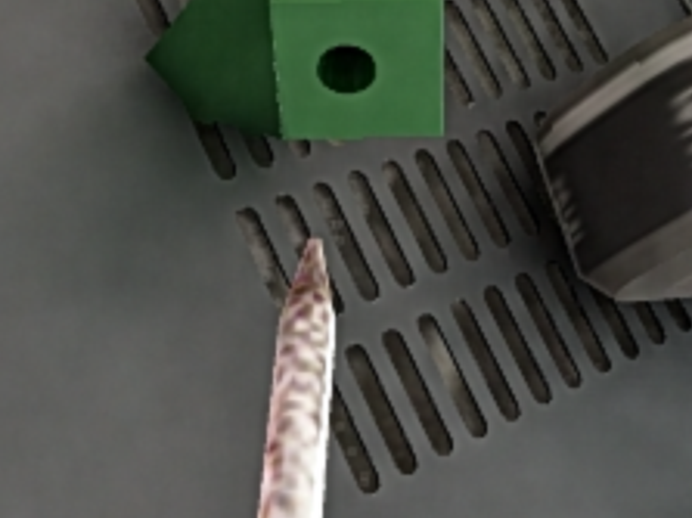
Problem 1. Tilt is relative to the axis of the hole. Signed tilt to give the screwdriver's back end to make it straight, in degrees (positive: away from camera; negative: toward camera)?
-6°
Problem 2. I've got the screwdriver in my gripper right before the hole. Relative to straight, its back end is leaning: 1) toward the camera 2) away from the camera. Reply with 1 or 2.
2
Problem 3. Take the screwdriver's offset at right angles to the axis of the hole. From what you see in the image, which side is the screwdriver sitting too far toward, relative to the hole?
The left
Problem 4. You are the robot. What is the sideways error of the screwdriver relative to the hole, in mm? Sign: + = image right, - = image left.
-1.9 mm
